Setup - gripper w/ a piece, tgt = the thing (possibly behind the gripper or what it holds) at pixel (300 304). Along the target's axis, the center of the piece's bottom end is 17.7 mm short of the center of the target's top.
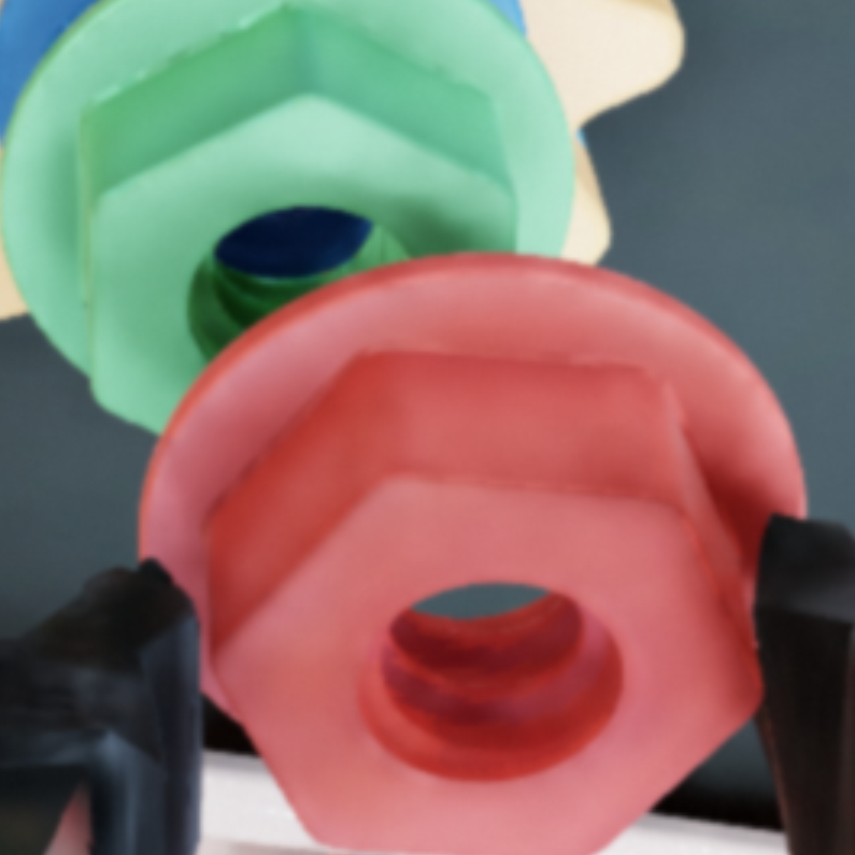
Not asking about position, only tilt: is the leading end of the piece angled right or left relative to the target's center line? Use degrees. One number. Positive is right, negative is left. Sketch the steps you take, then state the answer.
Leading end at (471, 520)
10 mm back along its center line: (486, 649)
If it were straight, that would be at (495, 646)
The difference has a component of 9.8 px left
At about 20.33 px/mm, that's 9.8 / 20.33 = 0.5 mm
Its back end leans asin(0.5 / 10) = 3° that way, so its leading end points right
Answer: 3
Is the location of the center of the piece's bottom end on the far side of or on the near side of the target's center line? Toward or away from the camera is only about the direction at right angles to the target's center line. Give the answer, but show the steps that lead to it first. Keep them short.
Leading end at (471, 520), target at (300, 304)
Gap along the axis ≈ 17.7 mm
Pushed straight on, it lands at (433, 326)
Its miss has a component of 42.7 px to the far side
Scale that way ≈ 14.47 px/mm
Offset = 42.7 / 14.47 = 3.0 mm
Answer: far side
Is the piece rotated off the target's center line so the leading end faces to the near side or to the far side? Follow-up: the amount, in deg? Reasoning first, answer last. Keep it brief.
If it were straight, the piece would be seen about 39° from end-on
It's seen about 40° from end-on
Its back end leans 40 - 39 = 1° to the far side, so its leading end points to the near side
Answer: near side, 1°
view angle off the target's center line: 35°
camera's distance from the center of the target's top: 16.7 cm
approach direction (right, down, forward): [-0.10, -0.55, 0.83]
